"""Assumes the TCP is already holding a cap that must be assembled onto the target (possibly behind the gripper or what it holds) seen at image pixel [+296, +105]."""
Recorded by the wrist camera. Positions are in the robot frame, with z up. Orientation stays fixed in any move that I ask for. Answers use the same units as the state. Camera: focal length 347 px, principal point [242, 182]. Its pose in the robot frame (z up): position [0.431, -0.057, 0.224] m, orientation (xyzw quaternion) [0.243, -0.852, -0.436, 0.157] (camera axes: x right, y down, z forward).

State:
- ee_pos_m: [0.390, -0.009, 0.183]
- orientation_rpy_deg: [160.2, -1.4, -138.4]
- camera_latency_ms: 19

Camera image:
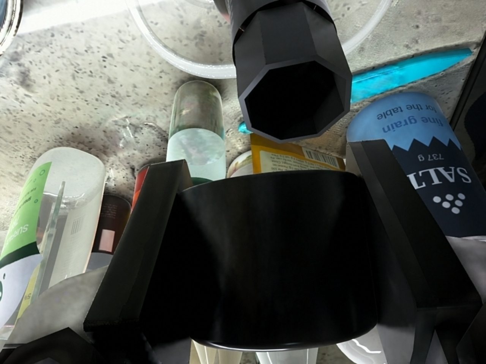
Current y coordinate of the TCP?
-0.009
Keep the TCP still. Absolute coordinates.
[0.390, -0.009, 0.183]
